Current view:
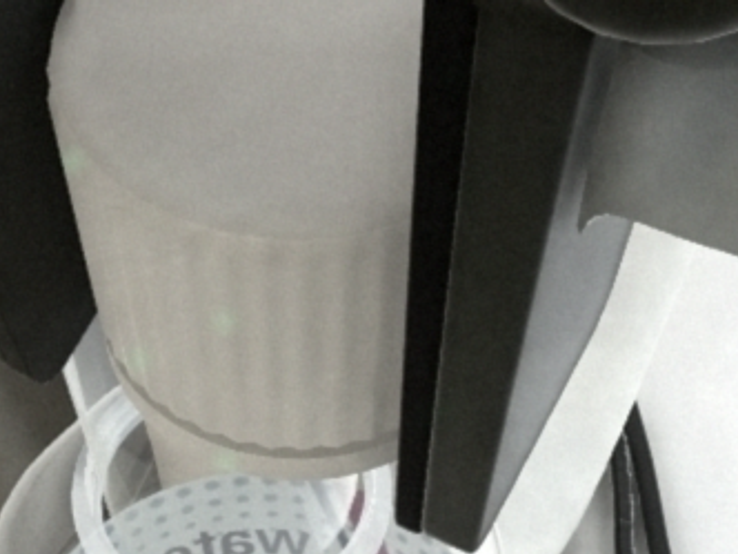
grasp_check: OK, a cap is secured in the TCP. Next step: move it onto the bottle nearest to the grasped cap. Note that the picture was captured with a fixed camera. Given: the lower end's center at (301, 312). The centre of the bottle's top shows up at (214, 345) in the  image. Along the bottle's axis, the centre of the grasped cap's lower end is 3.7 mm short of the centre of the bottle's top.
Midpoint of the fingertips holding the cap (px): (290, 336)
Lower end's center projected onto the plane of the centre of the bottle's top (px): (302, 352)
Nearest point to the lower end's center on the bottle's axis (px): (209, 305)
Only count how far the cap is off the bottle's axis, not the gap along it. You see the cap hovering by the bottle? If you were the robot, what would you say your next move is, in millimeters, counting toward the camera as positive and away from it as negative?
-1.2 mm
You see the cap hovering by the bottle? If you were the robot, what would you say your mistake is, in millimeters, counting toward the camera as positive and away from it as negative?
+1.2 mm
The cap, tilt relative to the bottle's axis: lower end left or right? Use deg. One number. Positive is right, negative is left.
-0.3
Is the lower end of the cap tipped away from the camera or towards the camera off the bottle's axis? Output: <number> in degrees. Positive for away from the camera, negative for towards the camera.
-0.3
